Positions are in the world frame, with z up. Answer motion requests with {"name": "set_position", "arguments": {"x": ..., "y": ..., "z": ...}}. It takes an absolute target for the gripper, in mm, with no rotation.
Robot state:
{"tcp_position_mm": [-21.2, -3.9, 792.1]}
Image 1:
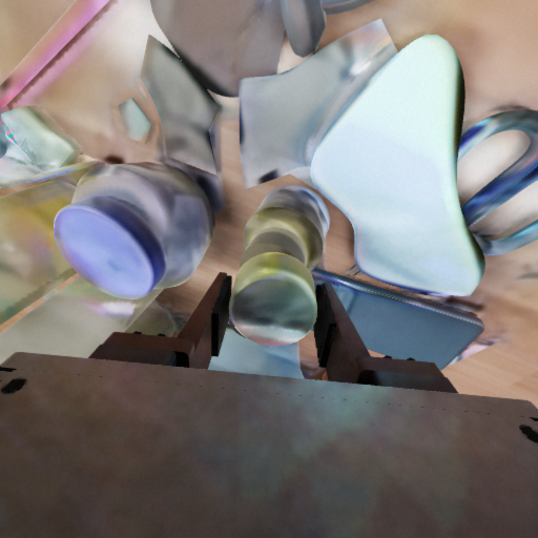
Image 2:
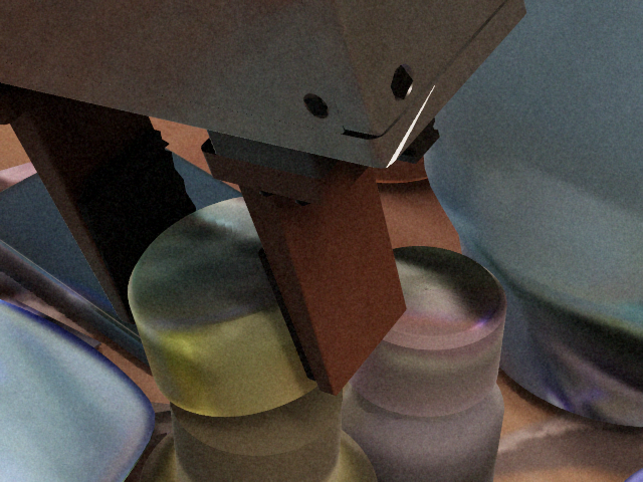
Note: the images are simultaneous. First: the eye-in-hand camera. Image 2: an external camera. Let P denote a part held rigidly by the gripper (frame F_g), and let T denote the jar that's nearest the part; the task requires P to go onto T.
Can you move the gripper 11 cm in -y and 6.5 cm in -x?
{"name": "set_position", "arguments": {"x": -86.2, "y": -113.9, "z": 792.1}}
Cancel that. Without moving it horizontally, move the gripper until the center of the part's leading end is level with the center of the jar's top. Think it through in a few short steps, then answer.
Now at [-21.2, -3.9, 792.1]
Move by [0.0, 0.0, -7.8]
x: -21.2 + 0.0 = -21.2
y: -3.9 + 0.0 = -3.9
z: 792.1 - 7.8 = 784.3
=> {"name": "set_position", "arguments": {"x": -21.2, "y": -3.9, "z": 784.3}}
